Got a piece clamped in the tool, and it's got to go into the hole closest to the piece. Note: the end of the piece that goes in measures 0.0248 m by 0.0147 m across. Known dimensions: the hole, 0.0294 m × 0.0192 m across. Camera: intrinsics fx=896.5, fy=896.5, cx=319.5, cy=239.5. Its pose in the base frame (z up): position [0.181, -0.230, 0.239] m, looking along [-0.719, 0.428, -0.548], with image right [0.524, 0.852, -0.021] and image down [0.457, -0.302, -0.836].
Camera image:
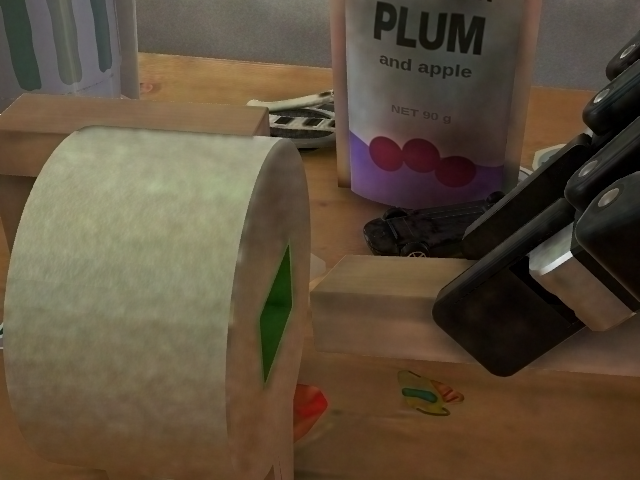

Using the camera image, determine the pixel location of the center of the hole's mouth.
[277, 311]
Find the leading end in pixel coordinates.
[330, 301]
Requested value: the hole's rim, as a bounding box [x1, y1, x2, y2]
[259, 243, 292, 384]
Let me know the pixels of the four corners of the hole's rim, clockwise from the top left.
[288, 243], [292, 305], [264, 384], [259, 318]
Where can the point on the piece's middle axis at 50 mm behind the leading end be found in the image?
[551, 314]
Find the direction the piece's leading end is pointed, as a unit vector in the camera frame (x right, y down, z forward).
[-0.93, -0.03, 0.36]
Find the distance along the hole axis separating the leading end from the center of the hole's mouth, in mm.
12.4 mm
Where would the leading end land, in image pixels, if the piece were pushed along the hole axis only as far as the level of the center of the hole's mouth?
[278, 296]
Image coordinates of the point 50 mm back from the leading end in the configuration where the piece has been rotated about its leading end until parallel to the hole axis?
[551, 322]
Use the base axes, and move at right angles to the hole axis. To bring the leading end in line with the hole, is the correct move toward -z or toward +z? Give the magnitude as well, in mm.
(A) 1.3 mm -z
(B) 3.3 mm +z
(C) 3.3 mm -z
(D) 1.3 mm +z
C
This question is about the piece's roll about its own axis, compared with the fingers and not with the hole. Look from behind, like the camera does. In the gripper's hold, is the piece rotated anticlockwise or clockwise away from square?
It's rotated clockwise by 9.8 degrees.
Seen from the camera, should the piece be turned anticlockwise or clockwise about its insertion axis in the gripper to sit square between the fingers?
Anticlockwise
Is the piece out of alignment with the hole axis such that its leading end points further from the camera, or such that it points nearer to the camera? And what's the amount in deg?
Further, 11.4°
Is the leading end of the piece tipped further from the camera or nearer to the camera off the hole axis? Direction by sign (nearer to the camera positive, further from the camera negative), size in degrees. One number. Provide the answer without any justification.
-11.4
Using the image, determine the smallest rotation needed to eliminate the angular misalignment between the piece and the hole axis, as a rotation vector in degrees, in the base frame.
[-6, 6, 8]
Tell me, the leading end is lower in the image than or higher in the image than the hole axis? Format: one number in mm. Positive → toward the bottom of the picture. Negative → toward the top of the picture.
-3.7
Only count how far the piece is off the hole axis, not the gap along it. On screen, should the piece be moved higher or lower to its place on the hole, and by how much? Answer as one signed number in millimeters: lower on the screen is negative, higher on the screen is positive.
-3.7 mm
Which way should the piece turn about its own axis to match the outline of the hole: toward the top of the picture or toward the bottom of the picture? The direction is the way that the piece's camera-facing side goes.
Down
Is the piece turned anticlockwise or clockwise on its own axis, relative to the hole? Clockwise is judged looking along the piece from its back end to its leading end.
Clockwise
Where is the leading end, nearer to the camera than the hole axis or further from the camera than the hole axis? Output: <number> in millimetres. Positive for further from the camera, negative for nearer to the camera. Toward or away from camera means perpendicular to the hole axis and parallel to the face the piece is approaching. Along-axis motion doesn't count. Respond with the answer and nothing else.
-0.7
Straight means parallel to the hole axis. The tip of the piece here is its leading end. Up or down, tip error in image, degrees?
Down 2.0°
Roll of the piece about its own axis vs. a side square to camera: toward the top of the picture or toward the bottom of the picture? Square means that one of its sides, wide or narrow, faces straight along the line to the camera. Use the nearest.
Down
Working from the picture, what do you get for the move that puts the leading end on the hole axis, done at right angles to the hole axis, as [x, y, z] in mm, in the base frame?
[1.3, -1.2, -3.3]
